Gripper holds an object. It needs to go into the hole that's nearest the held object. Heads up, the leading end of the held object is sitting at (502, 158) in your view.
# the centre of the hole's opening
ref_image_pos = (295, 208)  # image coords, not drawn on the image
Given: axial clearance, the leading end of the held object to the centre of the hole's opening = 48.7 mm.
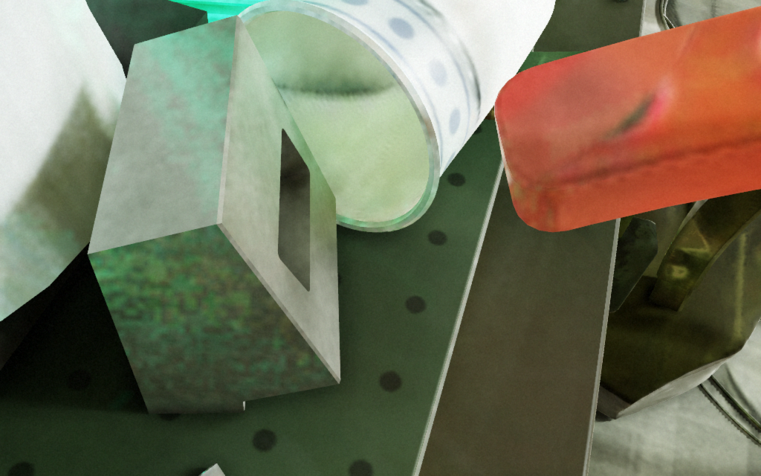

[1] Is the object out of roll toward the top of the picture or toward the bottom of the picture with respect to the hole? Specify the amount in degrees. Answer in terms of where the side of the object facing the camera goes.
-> 0°
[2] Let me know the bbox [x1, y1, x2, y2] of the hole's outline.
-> [278, 128, 310, 291]
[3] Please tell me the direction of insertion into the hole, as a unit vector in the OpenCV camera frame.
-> [-0.96, 0.21, 0.19]
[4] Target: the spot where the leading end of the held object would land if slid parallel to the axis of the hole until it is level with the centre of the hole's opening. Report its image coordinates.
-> (295, 206)
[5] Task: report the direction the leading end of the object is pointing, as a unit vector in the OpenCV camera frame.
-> [-0.96, 0.22, 0.18]
